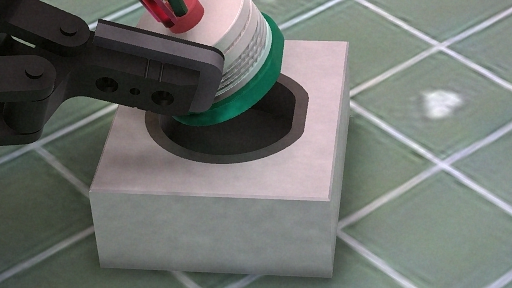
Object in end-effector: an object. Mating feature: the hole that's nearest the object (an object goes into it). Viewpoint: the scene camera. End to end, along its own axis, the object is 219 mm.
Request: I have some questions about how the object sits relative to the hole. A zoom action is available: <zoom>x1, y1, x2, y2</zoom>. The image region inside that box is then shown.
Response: <zoom>80, 0, 350, 270</zoom>
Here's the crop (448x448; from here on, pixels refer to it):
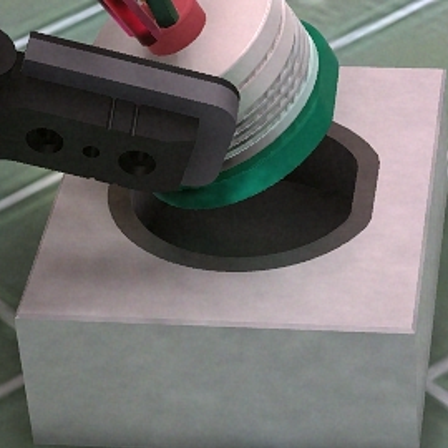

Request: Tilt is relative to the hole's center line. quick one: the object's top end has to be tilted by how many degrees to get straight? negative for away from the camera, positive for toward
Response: -7°

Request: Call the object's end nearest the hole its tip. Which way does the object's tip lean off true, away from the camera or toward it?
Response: Away

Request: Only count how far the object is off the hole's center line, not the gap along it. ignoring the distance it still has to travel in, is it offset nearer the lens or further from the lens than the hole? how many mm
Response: further from the lens, 7.5 mm

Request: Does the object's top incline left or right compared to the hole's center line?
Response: left
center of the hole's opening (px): [247, 186]
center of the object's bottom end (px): [243, 123]
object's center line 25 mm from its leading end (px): [177, 31]
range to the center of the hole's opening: 42.0 cm
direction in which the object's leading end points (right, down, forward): [0.46, 0.62, 0.64]
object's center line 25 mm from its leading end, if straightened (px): [235, 7]
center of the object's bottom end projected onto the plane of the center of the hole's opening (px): [246, 162]
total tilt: 26°
